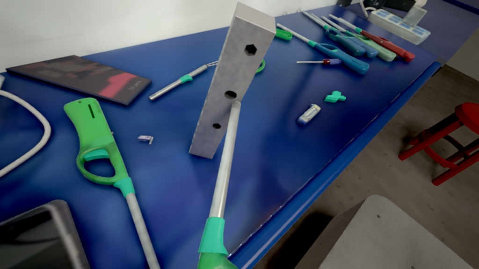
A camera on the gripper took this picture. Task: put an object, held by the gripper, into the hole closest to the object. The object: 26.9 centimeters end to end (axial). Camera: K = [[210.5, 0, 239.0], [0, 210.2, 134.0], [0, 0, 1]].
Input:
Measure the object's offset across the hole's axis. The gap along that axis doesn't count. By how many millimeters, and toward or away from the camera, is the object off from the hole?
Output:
6.0 mm away from the camera.

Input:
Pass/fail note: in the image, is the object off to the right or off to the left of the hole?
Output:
Off to the right

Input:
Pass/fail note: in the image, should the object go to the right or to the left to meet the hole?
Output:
To the left
